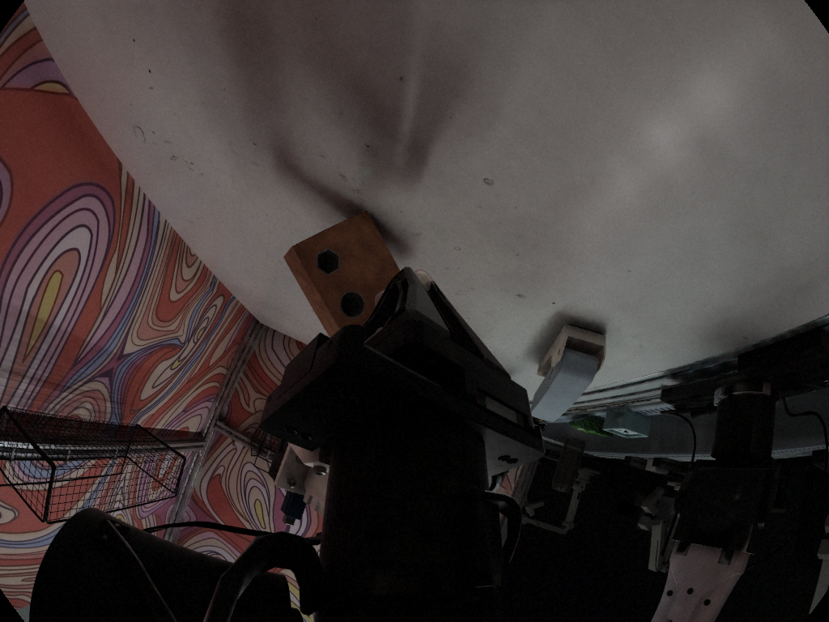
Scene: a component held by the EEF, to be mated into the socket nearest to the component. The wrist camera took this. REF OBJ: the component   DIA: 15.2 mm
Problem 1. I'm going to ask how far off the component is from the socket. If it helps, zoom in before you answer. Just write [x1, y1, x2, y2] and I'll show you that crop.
[300, 250, 440, 390]
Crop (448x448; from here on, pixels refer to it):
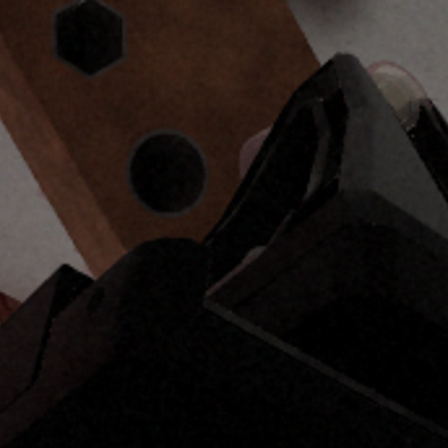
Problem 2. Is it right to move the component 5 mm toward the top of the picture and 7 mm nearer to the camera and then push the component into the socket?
No. Tilt the component's tail end 9° toward the bottom of the picture and 13° nearer to the camera, pivoting on its leading end. Then make that move, and guide it straight in.
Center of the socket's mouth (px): (168, 173)
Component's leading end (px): (271, 172)
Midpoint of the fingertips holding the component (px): (365, 97)
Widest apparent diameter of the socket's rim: 80 px
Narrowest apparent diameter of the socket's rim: 73 px
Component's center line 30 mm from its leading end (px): (373, 115)
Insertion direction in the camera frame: [-0.54, 0.10, 0.84]
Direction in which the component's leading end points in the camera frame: [-0.65, 0.31, 0.70]
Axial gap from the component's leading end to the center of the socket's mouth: 31 mm
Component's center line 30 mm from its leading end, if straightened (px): (354, 150)
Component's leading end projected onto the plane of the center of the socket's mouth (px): (204, 189)
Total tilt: 16°
